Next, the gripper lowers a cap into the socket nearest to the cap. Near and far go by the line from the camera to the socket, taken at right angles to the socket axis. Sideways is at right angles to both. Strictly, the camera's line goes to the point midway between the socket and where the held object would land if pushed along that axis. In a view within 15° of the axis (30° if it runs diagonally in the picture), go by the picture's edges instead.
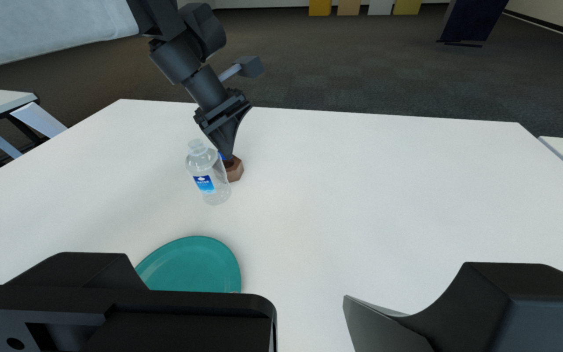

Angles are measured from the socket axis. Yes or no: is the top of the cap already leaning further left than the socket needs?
no
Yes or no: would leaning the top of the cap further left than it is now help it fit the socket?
yes
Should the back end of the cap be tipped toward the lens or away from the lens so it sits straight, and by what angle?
Toward the lens, 15°
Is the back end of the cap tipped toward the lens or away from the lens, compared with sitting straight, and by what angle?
Away from the lens, 15°
